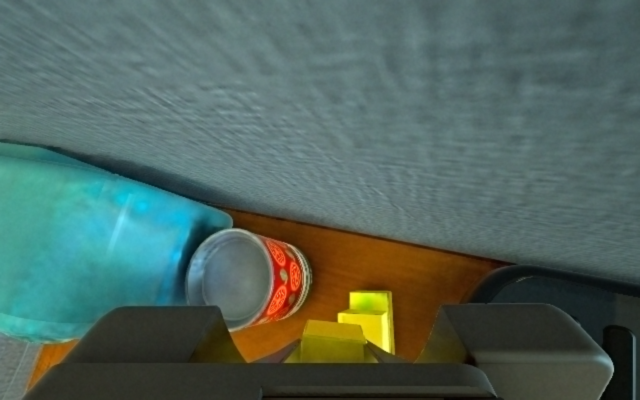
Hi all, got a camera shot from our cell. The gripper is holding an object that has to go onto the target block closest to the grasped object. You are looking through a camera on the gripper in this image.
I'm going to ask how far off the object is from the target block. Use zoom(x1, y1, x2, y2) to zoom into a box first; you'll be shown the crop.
zoom(290, 270, 420, 400)
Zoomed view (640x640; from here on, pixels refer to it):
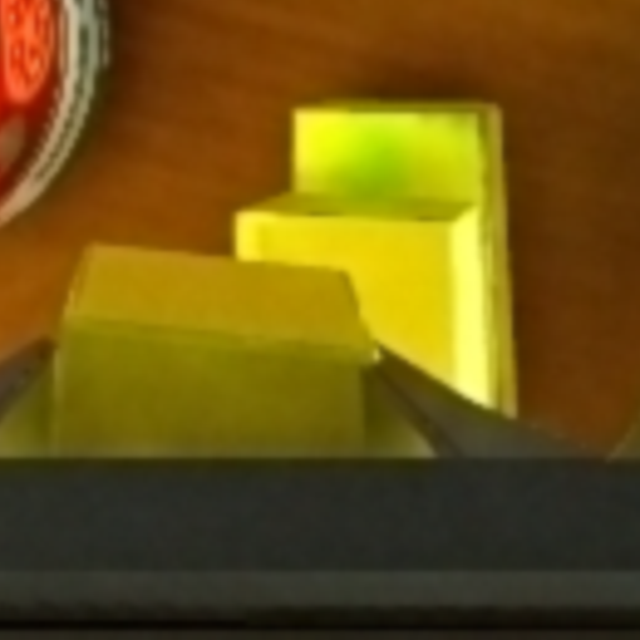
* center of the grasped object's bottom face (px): [206, 391]
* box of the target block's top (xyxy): [232, 209, 469, 493]
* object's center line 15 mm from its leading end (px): [207, 444]
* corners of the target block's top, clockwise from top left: [232, 209], [456, 217], [469, 493], [235, 472]
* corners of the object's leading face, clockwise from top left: [84, 237], [354, 269], [332, 550], [56, 516]
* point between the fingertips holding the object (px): [191, 373]
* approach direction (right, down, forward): [0.30, 0.26, 0.92]
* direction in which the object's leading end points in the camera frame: [0.04, 0.15, 0.99]
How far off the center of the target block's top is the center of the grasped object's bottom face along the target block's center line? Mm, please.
Unclear when looking along the axis: about 23 to 45 mm. A side view would help.
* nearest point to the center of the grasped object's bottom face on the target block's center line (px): [295, 395]
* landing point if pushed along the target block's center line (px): [269, 342]
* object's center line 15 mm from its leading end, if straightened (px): [166, 422]
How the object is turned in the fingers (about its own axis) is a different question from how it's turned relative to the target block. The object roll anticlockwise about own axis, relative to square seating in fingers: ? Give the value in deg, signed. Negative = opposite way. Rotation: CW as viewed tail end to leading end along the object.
-6.5
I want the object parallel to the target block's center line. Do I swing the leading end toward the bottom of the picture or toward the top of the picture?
down
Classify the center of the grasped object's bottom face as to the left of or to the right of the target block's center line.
left
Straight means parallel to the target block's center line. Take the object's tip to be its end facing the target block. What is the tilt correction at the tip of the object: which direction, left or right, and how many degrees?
Right, 15.5°
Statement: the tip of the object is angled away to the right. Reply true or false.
false
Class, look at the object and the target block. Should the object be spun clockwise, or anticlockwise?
anticlockwise
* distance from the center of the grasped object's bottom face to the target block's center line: 10 mm
